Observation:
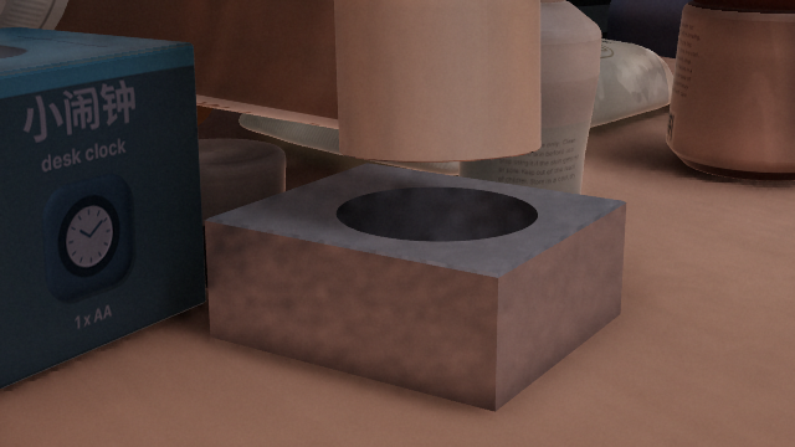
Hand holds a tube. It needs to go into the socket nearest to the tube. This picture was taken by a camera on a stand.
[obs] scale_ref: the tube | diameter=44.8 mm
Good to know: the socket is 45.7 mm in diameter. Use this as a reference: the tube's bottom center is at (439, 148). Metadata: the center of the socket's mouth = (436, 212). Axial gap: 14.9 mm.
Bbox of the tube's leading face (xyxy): [339, 137, 540, 162]
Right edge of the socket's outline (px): (537, 212)
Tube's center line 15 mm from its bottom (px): (438, 81)
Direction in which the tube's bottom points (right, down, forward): [0.03, 0.98, 0.19]
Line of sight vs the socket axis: 74°
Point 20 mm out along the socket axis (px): (437, 125)
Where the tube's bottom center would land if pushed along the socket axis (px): (439, 212)
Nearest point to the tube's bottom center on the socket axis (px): (437, 148)

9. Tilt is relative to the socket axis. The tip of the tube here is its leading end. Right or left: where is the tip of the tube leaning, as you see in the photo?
right

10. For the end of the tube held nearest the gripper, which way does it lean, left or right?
left

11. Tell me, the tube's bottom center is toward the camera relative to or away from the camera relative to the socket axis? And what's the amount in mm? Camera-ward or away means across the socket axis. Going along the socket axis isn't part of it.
Toward, 1 mm

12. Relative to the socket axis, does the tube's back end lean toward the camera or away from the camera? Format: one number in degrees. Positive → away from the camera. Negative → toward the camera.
+5

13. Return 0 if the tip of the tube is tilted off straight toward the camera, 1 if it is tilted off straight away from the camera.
0

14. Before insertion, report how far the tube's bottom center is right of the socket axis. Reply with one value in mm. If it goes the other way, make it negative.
+1
